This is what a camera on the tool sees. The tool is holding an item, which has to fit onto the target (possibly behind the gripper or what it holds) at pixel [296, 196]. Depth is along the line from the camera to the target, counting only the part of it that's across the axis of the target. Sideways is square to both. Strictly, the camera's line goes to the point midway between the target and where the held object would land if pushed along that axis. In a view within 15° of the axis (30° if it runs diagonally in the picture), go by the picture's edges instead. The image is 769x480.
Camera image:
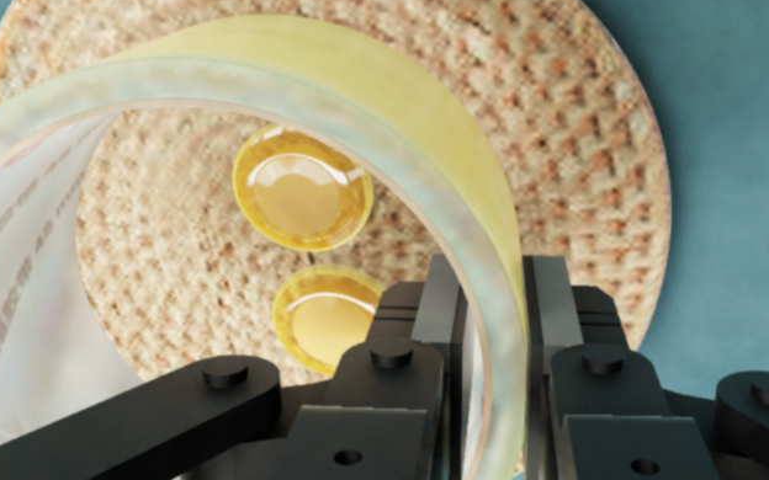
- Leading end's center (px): (280, 255)
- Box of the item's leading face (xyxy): [43, 16, 518, 464]
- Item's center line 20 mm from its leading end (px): (256, 295)
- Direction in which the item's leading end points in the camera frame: [0.03, -0.29, 0.96]

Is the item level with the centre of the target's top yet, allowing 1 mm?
No
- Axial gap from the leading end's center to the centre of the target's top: 23.0 mm
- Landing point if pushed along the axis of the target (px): (316, 199)

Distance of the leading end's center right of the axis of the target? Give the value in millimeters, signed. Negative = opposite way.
3.6

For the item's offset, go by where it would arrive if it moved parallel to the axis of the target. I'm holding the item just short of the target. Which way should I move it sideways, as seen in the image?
Left.

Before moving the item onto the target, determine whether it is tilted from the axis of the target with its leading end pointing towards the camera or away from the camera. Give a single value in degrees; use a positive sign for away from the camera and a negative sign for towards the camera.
14

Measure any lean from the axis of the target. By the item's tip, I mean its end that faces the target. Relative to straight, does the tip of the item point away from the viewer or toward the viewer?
away
